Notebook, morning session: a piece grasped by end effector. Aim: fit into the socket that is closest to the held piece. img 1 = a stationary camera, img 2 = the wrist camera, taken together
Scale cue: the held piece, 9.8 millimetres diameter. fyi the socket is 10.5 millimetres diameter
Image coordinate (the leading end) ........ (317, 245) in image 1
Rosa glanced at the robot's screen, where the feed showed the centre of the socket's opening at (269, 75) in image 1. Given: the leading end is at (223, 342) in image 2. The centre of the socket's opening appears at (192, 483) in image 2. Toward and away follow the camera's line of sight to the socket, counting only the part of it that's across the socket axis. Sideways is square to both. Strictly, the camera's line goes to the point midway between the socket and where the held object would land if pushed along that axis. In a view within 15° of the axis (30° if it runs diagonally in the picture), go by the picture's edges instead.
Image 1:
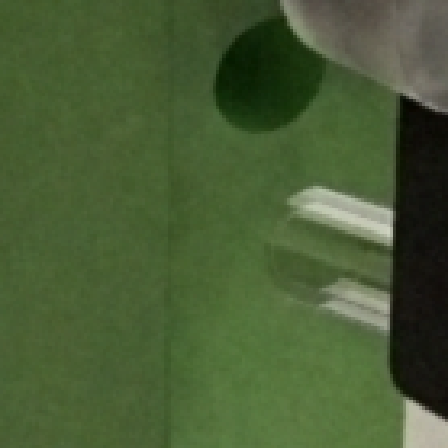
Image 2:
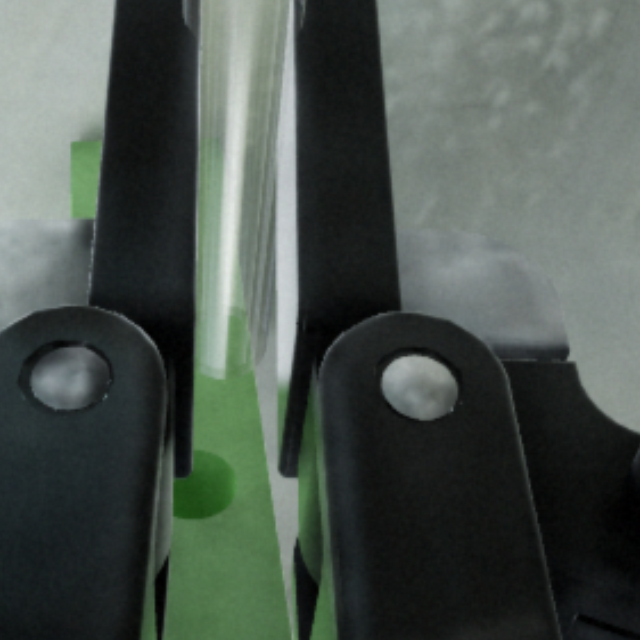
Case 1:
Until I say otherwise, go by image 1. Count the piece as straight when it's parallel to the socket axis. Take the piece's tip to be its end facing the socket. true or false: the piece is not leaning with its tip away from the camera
false
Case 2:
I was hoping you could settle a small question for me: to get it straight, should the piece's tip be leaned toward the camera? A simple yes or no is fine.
Yes
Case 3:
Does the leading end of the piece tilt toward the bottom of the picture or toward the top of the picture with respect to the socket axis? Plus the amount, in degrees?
11° down
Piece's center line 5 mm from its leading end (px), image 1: (347, 256)
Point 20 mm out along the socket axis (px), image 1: (391, 175)
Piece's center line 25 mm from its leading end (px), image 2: (231, 211)
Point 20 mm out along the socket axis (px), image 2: (194, 361)
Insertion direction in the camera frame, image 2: [-0.04, 0.76, 0.65]
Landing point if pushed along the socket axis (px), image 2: (220, 433)
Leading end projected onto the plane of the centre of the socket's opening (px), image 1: (227, 167)
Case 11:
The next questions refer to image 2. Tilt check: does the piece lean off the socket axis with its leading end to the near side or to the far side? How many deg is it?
15° to the far side
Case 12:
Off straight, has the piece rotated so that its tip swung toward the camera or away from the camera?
Away from the camera
